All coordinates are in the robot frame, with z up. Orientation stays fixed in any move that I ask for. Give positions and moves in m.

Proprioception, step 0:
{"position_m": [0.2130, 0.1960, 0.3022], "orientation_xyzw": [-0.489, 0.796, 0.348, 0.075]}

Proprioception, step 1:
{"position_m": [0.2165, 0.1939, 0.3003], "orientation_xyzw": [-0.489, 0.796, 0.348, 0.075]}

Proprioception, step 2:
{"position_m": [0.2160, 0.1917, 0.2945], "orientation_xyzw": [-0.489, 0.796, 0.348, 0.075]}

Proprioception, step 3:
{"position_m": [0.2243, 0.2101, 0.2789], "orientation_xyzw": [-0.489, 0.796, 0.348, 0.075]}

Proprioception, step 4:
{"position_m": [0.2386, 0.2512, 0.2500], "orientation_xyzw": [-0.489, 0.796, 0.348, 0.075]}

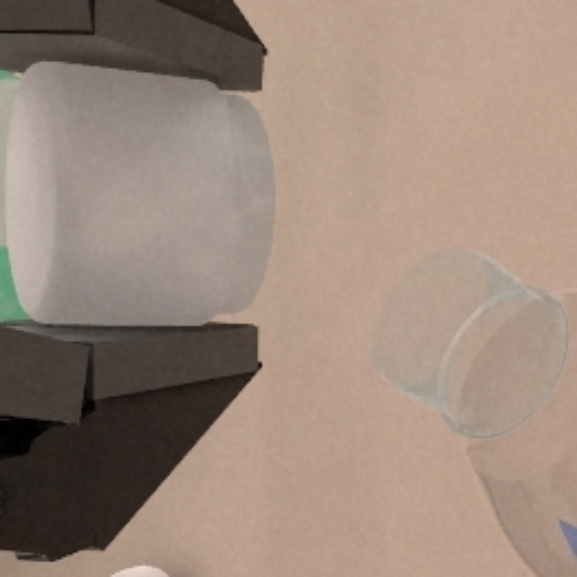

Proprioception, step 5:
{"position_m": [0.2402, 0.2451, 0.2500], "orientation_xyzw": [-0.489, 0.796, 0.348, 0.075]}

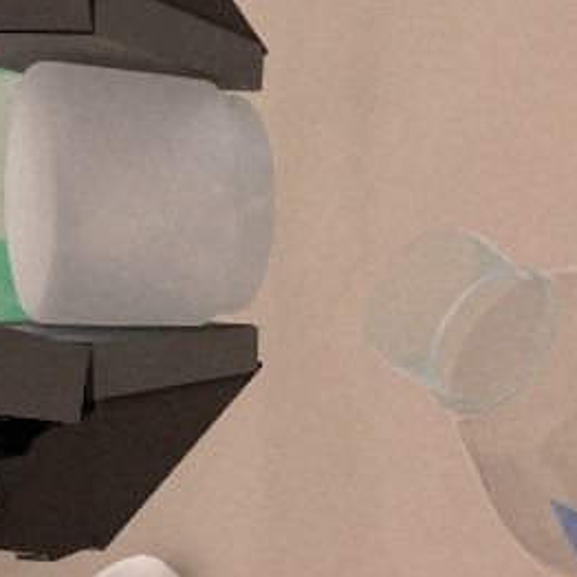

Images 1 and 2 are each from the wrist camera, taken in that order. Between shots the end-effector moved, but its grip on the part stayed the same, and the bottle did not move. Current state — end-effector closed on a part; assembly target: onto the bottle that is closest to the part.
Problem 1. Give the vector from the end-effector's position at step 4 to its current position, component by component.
[0.0016, -0.0061, 0.0000]
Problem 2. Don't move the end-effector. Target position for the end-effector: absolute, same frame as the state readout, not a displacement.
[0.2402, 0.2451, 0.2500]
